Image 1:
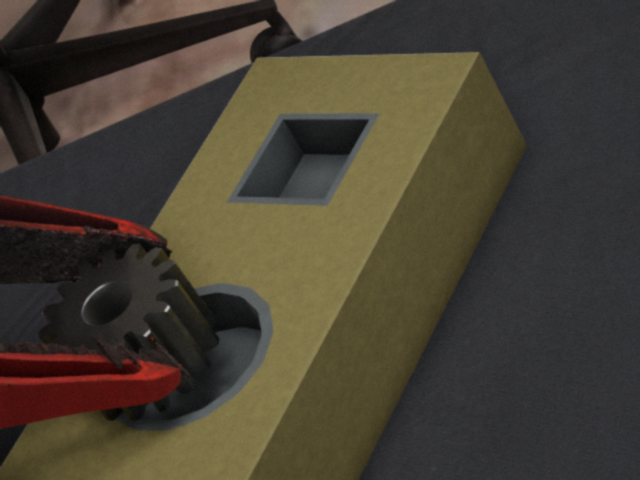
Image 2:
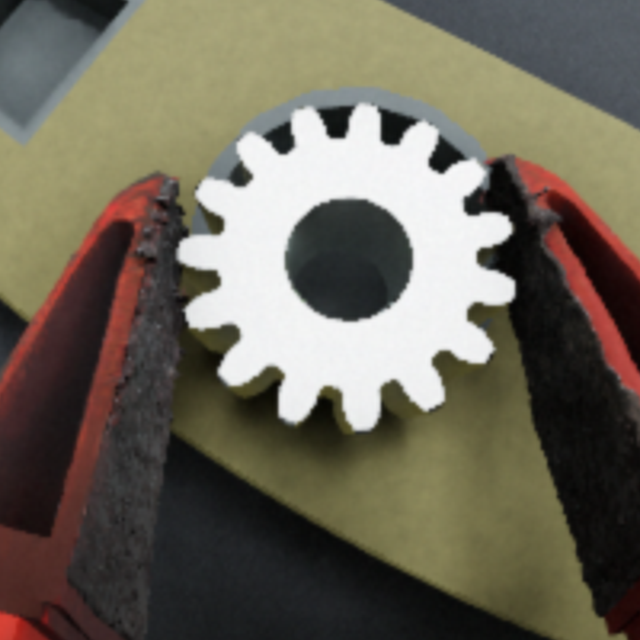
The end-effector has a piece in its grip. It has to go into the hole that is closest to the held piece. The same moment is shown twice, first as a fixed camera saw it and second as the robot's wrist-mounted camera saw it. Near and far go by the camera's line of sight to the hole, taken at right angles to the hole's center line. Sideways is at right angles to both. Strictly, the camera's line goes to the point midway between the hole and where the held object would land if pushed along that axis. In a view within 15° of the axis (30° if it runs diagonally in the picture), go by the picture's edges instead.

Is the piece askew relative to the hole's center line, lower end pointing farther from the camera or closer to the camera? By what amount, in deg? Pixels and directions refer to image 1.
farther, 1 deg
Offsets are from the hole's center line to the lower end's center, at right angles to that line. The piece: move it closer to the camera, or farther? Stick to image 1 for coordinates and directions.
Closer
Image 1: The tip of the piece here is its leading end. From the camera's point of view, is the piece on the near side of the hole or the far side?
The far side.
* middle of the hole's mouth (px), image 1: (187, 355)
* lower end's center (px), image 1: (151, 360)
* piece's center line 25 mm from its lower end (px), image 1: (107, 303)
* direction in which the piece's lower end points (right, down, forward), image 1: [0.42, 0.65, 0.63]
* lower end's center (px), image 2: (339, 297)
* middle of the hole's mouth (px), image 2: (354, 231)
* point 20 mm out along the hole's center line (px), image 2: (360, 191)
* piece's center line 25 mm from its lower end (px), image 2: (349, 258)
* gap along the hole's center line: 0.8 mm
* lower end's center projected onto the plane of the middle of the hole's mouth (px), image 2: (339, 298)
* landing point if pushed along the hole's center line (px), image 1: (152, 362)
